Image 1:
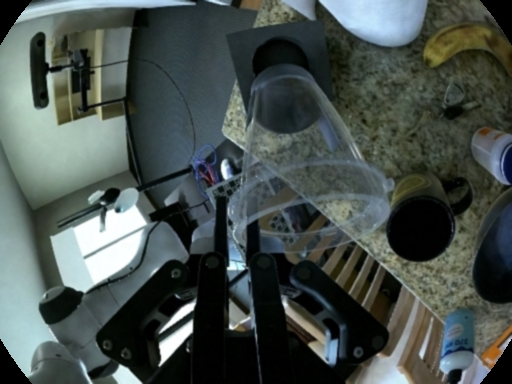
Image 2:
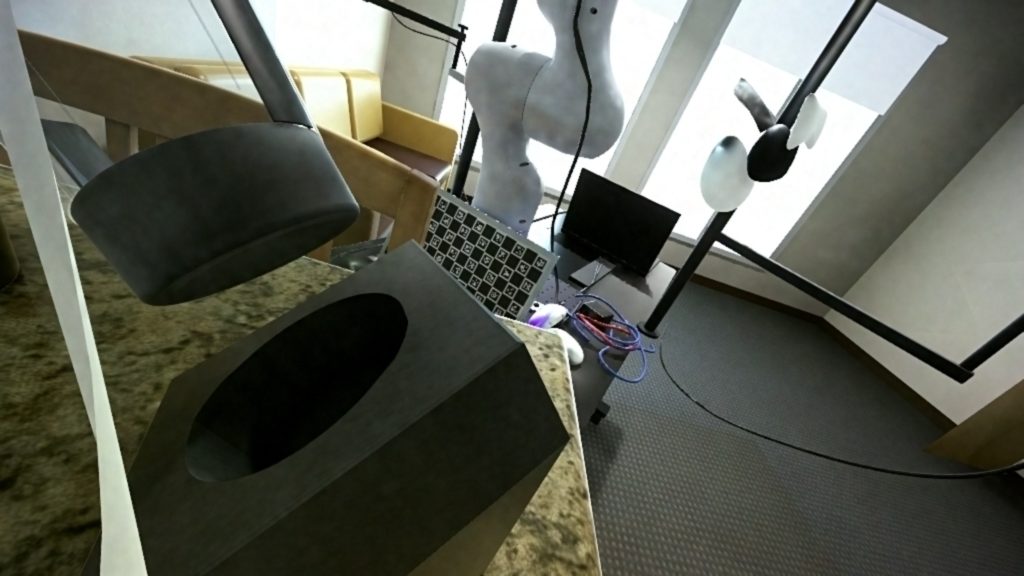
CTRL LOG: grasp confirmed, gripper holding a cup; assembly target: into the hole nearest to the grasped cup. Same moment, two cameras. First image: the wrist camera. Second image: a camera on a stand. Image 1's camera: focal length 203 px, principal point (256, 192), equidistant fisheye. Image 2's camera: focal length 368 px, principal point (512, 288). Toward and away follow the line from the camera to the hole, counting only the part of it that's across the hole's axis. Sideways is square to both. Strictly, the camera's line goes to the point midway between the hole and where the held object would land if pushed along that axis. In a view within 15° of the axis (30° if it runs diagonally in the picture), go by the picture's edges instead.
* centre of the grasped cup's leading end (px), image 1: (284, 92)
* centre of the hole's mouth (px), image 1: (283, 65)
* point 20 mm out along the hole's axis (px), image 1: (286, 66)
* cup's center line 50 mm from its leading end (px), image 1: (291, 119)
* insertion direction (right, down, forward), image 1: [0.01, -0.59, 0.81]
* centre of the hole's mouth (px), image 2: (302, 366)
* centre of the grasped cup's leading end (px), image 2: (269, 257)
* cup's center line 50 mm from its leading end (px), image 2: (182, 127)
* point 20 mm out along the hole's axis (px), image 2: (260, 325)
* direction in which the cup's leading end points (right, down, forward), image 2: [0.47, 0.86, 0.18]
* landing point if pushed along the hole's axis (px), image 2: (321, 316)
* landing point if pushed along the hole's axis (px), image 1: (281, 89)

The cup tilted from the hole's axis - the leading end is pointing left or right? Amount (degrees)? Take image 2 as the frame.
left, 8°

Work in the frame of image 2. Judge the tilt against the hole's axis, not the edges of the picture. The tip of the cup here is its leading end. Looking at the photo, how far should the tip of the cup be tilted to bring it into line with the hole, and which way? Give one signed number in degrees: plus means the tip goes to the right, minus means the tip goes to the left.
8°

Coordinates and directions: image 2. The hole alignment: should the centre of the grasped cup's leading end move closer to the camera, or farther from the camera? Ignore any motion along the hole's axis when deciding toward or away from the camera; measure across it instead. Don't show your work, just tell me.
closer

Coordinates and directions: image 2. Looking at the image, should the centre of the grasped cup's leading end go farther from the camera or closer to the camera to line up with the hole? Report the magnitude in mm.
closer, 25.4 mm

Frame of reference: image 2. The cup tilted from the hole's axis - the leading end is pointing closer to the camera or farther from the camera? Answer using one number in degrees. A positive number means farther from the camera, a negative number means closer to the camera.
-22

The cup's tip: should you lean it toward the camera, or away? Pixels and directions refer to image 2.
away
